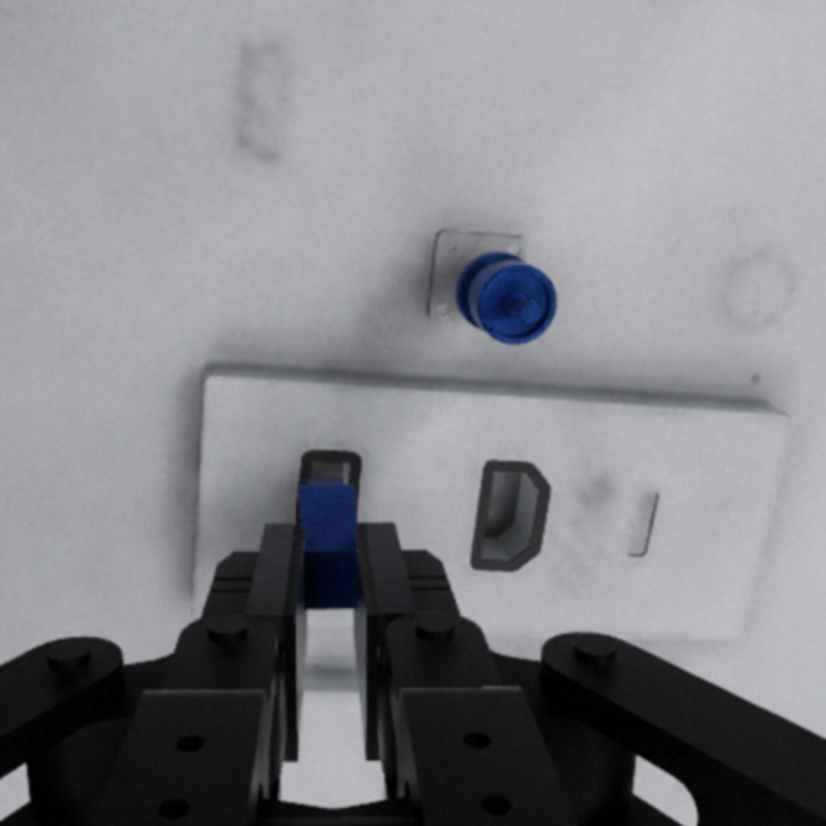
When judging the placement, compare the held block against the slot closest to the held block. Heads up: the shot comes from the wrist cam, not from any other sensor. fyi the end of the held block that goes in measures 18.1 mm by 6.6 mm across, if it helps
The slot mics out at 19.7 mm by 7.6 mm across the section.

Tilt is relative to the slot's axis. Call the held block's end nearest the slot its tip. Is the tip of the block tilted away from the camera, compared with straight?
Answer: Yes
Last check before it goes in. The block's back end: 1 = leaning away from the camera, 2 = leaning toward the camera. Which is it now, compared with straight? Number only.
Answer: 2
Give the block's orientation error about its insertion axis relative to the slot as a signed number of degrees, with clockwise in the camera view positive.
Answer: -5.9°
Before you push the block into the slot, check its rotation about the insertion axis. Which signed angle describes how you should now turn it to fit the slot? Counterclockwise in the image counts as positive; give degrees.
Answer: -5.9°
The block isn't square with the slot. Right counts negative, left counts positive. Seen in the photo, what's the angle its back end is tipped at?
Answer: 3.1°
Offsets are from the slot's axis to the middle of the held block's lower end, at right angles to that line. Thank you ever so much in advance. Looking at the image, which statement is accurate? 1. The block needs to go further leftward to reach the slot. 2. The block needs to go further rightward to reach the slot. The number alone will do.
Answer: 2
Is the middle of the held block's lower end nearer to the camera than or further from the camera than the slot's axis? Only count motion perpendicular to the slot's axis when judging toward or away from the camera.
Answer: Nearer
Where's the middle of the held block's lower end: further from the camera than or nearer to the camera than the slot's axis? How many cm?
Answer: 0.08 cm nearer
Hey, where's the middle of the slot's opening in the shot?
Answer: [327, 509]
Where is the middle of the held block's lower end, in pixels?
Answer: [326, 522]
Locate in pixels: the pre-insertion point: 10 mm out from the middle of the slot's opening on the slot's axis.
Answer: [332, 529]
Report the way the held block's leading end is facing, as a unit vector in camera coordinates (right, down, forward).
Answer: [-0.04, -0.25, 0.97]
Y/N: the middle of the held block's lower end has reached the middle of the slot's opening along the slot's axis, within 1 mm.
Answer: No
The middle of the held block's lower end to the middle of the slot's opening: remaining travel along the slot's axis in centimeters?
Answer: 0.82 cm
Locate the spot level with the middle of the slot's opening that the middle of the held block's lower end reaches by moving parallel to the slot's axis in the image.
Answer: [322, 506]
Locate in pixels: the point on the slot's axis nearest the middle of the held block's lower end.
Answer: [331, 525]
